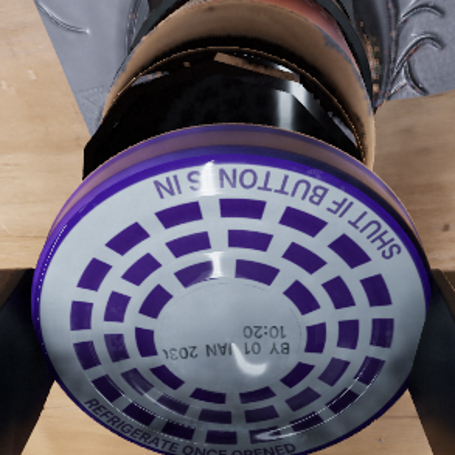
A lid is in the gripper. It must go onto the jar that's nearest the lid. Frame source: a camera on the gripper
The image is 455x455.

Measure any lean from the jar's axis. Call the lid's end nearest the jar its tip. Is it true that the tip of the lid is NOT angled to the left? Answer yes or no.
no
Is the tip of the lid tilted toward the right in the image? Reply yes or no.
no
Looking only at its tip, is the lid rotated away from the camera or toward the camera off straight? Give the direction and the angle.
Away from the camera, 1.7°
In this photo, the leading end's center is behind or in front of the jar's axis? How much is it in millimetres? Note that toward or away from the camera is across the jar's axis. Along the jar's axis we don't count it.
behind, 6 mm
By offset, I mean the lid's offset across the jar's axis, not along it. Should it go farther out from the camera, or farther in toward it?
Farther in toward the camera, 6 mm.
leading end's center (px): [230, 315]
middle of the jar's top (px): [219, 219]
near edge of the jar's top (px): [248, 63]
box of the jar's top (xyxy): [80, 60, 368, 330]
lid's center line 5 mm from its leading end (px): [229, 333]
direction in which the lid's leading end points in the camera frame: [0.04, -0.60, 0.80]
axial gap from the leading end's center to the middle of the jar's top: 24 mm
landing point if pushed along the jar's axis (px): [241, 248]
